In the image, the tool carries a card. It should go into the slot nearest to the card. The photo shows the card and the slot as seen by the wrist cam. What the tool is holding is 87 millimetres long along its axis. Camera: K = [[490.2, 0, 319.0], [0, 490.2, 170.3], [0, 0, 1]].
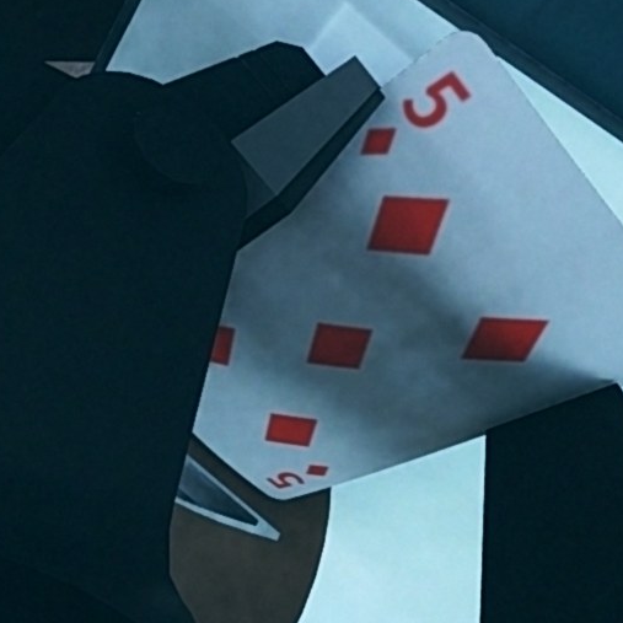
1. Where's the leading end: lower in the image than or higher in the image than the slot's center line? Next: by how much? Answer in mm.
higher, 4.5 mm

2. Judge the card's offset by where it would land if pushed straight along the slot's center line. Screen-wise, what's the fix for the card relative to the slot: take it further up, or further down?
Take it further down on the screen.

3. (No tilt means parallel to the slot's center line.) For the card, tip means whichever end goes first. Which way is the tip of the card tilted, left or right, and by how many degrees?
Left, 16 degrees

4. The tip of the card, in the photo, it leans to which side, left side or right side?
left

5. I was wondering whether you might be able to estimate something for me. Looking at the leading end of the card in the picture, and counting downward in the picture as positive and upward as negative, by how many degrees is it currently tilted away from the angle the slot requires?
+3°

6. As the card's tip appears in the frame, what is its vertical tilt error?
Tip tilted down

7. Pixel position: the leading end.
[185, 414]

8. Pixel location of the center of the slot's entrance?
[138, 446]

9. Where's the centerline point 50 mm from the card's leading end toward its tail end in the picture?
[371, 320]

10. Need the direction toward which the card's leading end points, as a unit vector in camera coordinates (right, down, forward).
[-0.71, 0.53, 0.47]

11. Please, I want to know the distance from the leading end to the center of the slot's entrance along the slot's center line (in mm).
9.1 mm

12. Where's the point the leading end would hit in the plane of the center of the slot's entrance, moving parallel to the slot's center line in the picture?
[172, 427]
